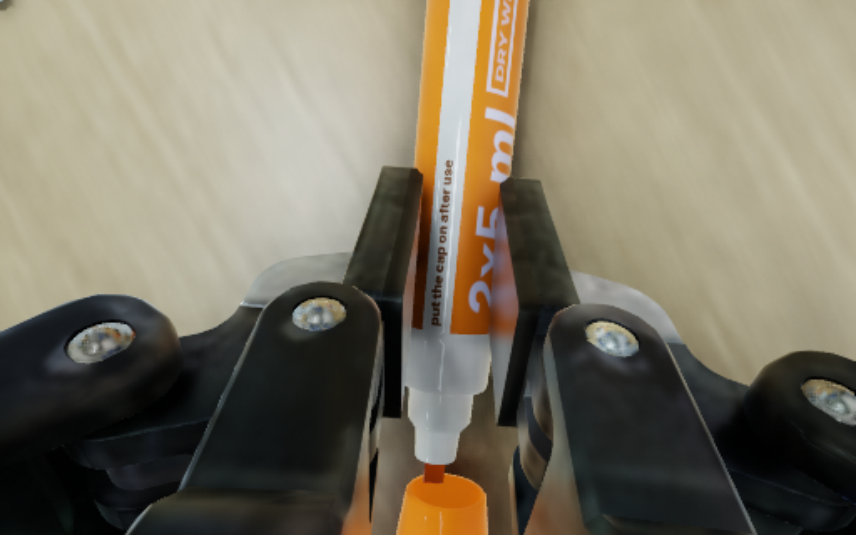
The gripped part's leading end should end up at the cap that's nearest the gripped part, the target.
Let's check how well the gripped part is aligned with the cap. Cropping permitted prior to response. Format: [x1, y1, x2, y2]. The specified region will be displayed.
[260, 260, 530, 530]
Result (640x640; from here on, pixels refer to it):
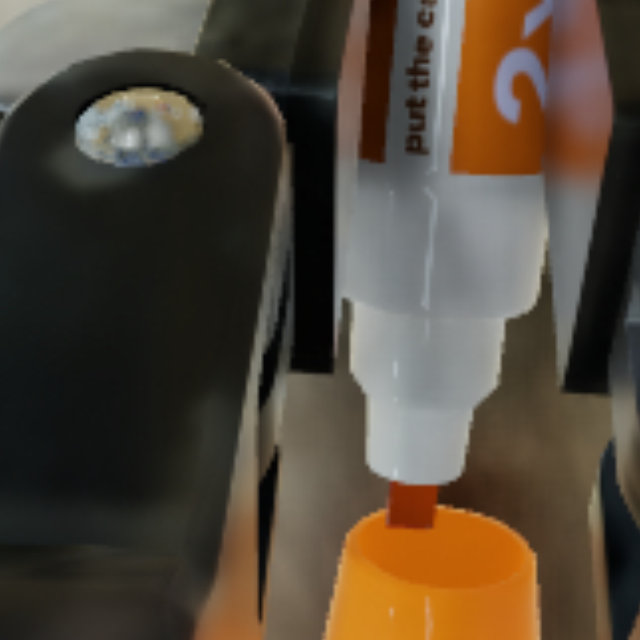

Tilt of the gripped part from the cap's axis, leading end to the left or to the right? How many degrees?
0°

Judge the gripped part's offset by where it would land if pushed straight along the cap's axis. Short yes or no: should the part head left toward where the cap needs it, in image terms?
No

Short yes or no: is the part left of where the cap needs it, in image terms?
Yes

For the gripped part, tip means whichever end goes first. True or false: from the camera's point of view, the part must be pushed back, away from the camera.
True

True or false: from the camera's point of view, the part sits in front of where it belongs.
True

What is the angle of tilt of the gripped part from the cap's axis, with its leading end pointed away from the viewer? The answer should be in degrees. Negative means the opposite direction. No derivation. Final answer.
0
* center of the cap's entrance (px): (440,546)
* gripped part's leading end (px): (407,537)
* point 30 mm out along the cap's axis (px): (475,165)
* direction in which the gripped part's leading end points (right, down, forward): [-0.09, 1.00, 0.02]
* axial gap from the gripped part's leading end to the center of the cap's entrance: 1 mm
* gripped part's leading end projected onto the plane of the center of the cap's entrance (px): (405,554)
